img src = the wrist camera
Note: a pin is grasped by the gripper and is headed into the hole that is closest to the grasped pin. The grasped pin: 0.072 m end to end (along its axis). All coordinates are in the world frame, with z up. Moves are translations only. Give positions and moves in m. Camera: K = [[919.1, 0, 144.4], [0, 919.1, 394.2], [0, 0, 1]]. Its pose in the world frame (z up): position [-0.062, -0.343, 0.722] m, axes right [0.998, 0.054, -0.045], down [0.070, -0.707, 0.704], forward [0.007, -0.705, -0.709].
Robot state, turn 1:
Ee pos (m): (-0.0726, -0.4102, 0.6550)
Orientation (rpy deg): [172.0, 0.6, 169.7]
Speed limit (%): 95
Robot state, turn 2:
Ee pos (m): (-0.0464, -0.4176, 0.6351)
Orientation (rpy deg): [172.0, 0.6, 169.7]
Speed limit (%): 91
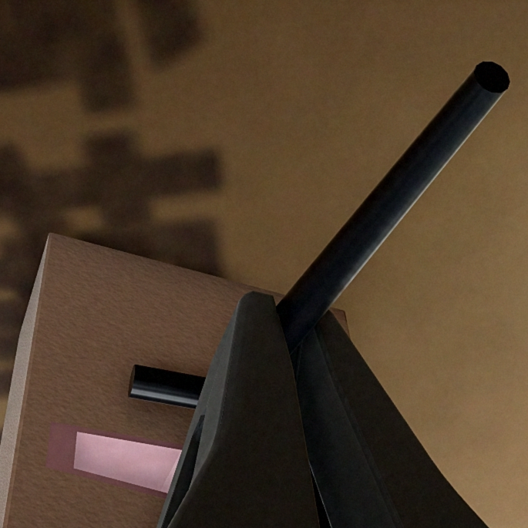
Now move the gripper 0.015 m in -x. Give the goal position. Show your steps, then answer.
Now at (-0.0464, -0.4176, 0.6351)
Move by (-0.0150, 0.0000, 0.0000)
x: -0.0464 - 0.0150 = -0.0614
y: -0.4176 + 0.0000 = -0.4176
z: 0.6351 + 0.0000 = 0.6351
Answer: (-0.0614, -0.4176, 0.6351)

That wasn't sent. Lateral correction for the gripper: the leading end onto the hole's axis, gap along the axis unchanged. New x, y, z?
(-0.0510, -0.4164, 0.6462)

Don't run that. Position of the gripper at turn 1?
(-0.0726, -0.4102, 0.6550)

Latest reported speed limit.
91%
